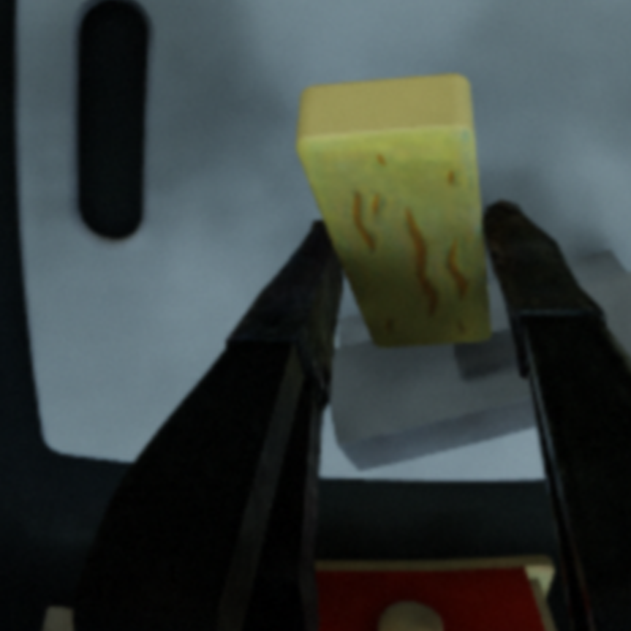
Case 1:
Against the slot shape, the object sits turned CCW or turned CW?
CW
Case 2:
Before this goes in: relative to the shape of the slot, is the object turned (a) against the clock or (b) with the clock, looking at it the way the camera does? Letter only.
b
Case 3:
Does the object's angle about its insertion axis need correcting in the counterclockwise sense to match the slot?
Yes.
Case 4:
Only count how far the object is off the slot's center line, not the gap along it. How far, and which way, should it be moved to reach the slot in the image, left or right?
16 mm right
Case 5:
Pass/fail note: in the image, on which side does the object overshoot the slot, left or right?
Left
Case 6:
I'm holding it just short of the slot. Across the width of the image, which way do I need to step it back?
To the right.
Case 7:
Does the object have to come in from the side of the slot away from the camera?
No
